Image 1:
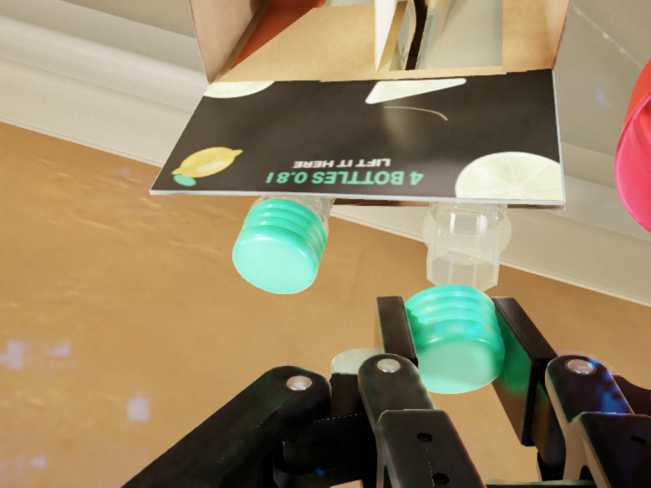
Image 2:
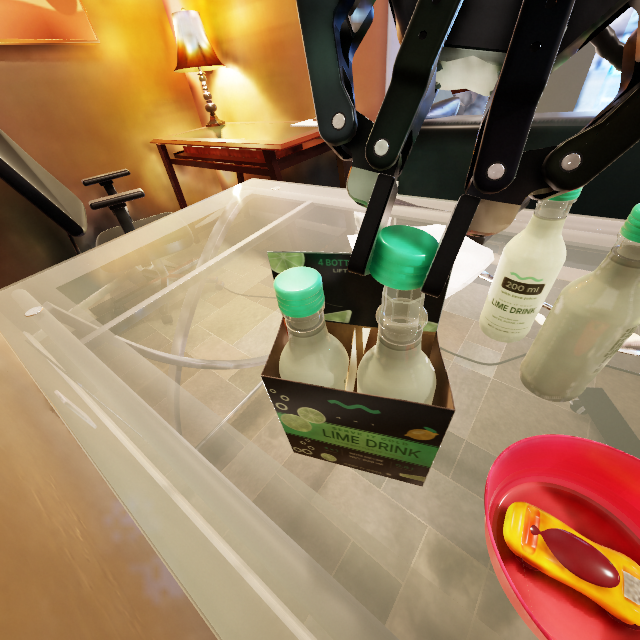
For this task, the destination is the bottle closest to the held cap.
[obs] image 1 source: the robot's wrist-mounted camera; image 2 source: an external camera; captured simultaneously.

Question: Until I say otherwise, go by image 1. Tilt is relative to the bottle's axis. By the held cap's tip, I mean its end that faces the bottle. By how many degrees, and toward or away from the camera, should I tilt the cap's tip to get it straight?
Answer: 2 degrees, toward the camera.
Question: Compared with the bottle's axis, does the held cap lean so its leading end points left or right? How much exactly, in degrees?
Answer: Left, 12°
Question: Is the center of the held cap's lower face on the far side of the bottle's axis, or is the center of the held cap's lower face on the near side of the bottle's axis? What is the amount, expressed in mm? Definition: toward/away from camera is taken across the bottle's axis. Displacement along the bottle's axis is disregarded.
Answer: Far side, 4.1 mm
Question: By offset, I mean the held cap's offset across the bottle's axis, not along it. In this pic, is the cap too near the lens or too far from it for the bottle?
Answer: Too far
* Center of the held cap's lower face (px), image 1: (446,315)
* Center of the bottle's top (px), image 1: (462,272)
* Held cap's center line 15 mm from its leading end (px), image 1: (454,361)
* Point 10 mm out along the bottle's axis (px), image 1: (459,300)
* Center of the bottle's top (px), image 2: (403,290)
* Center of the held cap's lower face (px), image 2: (397,273)
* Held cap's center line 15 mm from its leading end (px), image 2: (407,242)
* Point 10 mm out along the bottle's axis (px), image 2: (405,272)
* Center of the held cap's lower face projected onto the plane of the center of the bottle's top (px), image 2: (395,295)
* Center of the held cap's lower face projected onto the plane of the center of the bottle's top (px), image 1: (449,280)
